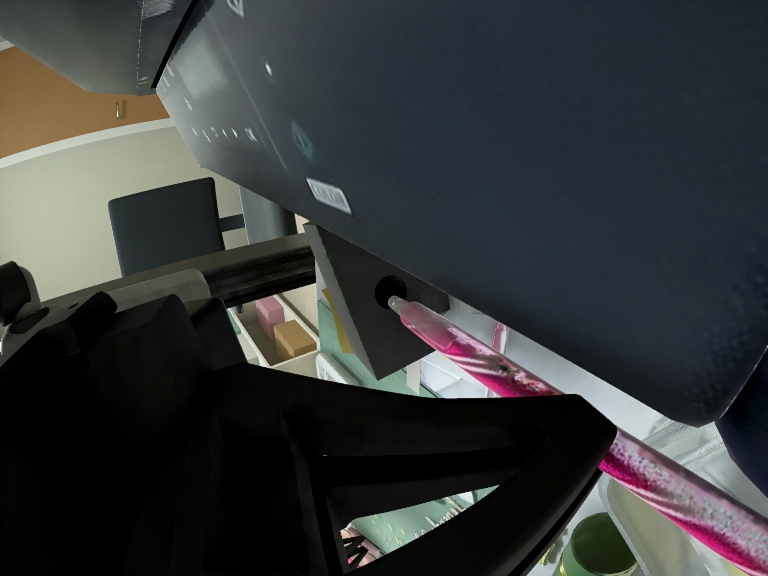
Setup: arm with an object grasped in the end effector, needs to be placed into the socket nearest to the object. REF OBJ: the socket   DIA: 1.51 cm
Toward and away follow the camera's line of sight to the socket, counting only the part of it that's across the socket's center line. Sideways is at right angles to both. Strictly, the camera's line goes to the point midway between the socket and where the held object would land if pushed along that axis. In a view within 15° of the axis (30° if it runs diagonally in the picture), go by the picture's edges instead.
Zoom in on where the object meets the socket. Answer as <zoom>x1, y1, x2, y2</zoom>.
<zoom>330, 250, 440, 360</zoom>
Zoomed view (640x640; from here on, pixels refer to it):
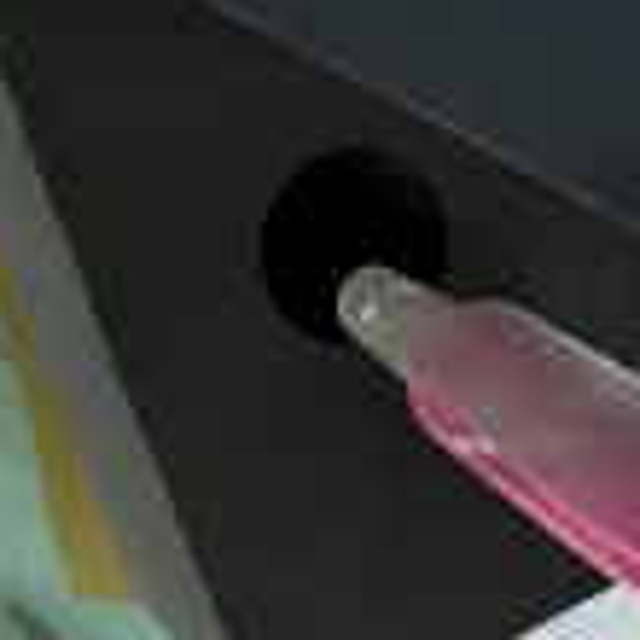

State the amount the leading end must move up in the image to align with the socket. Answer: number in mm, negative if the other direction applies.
3

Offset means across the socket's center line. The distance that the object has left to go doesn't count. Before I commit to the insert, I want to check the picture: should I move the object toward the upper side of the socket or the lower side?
Move it toward the upper side in the picture.

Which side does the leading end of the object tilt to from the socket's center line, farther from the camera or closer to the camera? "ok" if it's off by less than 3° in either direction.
Closer

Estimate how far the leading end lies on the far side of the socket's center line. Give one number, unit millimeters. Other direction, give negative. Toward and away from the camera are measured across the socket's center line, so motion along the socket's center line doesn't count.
-3

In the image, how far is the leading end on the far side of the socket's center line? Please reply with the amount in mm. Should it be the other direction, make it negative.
-3

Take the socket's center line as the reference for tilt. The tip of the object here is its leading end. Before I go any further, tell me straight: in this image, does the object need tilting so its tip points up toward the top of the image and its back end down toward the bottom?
No

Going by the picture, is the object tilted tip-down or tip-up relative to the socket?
tip-up
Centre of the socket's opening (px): (355, 247)
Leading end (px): (371, 300)
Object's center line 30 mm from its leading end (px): (600, 457)
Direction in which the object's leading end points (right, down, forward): [-0.42, -0.27, 0.87]
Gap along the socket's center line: 13 mm
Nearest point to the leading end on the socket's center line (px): (423, 280)
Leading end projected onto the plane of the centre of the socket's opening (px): (306, 265)
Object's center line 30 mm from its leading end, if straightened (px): (570, 410)
